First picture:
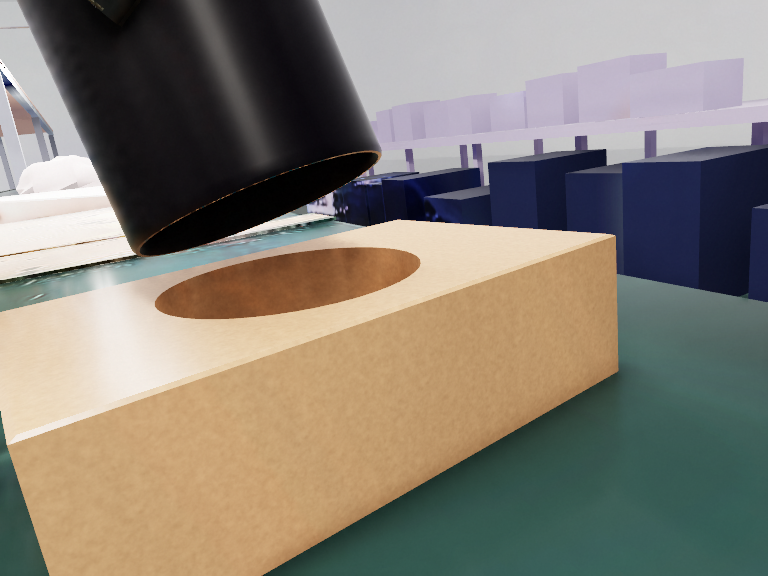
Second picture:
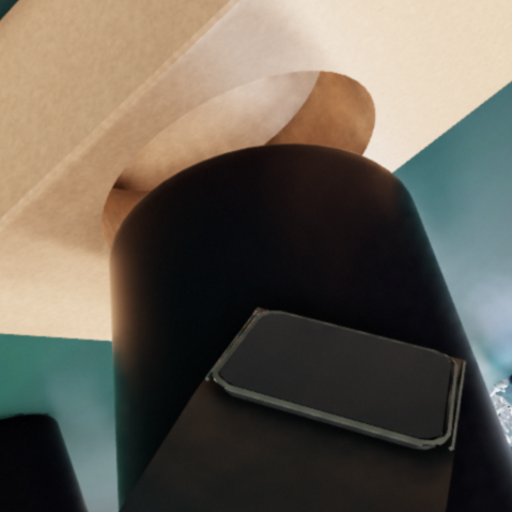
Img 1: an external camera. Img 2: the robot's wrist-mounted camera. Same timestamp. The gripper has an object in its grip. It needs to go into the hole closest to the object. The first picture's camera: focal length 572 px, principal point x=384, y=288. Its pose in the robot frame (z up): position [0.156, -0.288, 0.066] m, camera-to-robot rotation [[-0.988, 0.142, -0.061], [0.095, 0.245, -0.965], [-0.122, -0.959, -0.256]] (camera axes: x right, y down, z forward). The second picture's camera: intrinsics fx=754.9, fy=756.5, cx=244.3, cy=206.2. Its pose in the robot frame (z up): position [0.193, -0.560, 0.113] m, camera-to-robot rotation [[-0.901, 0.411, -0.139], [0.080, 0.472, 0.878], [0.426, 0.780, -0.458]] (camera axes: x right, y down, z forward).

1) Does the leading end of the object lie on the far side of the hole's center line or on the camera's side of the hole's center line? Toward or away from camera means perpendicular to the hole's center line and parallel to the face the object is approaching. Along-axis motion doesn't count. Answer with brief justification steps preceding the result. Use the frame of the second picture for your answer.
The second picture: leading end at x=265, y=253, hole at x=244, y=180
The first picture: leading end at x=264, y=206, hole at x=291, y=276
Let g be the gap along the axis, d the offset away from the second picture's camera, and s the offset to the right in the second picture
s ≈ -3.4 mm
In the second picture it looks 14.4 mm out along the axis: 0.87 g + 0.48 d + 0.01 s = 14.4
In the first picture it looks 17.2 mm out along the axis: 0.98 g - 0.21 d + 0.01 s = 17.2
Solving: g = 17.3 mm, d = -1.3 mm
=> camera's side
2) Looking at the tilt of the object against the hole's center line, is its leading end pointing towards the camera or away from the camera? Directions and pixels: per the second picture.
away
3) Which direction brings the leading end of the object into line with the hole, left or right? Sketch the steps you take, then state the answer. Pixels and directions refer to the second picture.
Leading end at x=265, y=253, hole at x=244, y=180
Gap along the axis ≈ 17.3 mm
Pushed straight in, it lands at x=228, y=185
Its miss has a component of 16.3 px left
Scale that way ≈ 4.78 px/mm
Offset = 16.3 / 4.78 = 3.4 mm
=> right
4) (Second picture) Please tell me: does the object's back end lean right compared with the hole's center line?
no
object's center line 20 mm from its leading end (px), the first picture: x=228, y=126
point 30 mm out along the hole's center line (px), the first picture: x=269, y=149
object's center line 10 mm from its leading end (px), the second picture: x=273, y=294
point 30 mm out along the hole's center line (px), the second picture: x=311, y=300
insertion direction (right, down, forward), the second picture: [-0.43, -0.78, 0.46]
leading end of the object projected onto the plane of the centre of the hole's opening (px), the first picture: x=276, y=277
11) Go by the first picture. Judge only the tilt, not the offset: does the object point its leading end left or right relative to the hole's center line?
right
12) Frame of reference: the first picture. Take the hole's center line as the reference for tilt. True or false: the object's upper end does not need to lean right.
false
